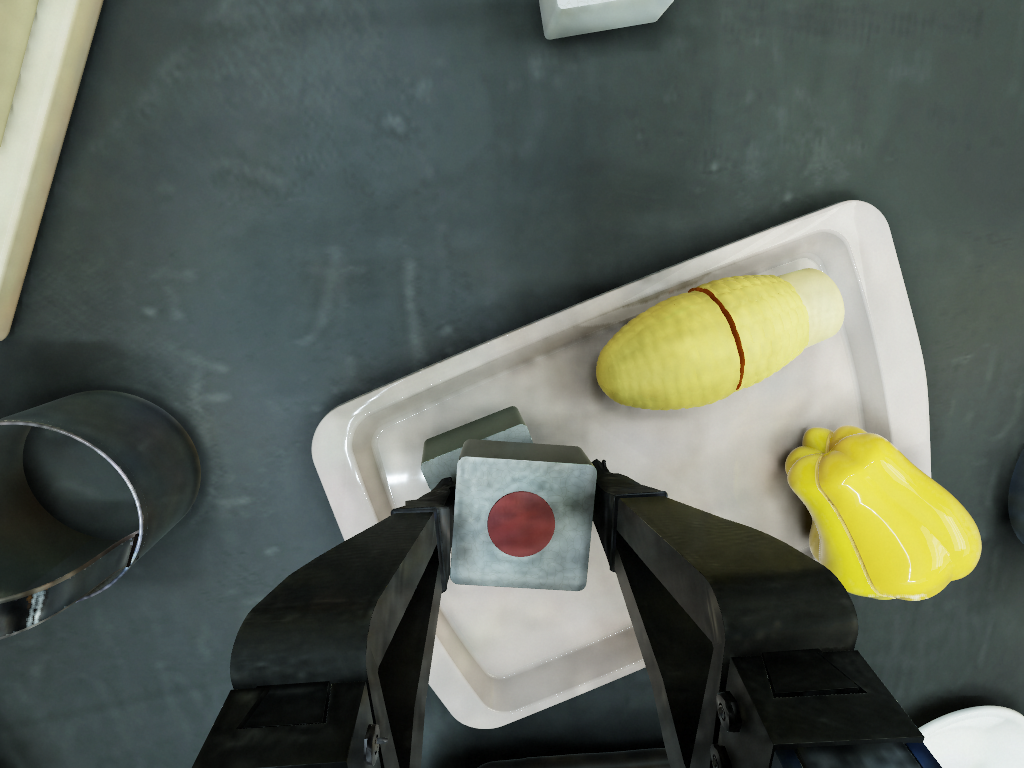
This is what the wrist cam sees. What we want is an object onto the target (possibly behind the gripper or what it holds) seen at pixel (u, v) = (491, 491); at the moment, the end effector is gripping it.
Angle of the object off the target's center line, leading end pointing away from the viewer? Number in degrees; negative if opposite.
+9
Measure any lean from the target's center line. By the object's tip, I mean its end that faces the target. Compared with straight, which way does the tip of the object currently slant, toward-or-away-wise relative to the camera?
Away from the camera
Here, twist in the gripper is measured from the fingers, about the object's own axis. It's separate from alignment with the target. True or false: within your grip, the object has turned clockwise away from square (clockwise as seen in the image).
True
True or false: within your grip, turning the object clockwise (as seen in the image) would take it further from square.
True
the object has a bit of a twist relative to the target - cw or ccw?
cw
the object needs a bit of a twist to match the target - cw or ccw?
ccw
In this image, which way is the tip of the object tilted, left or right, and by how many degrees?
Right, 4 degrees
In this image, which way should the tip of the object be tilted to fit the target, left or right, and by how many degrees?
Left, 4 degrees
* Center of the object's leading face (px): [519, 497]
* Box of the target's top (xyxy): [417, 422, 561, 556]
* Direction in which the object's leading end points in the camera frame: [-0.03, -0.11, 0.99]
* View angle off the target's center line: 27 deg
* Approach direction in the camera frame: [-0.13, -0.23, 0.96]
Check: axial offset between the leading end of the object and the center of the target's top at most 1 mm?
No
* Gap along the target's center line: 8 mm
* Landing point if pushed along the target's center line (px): [516, 487]
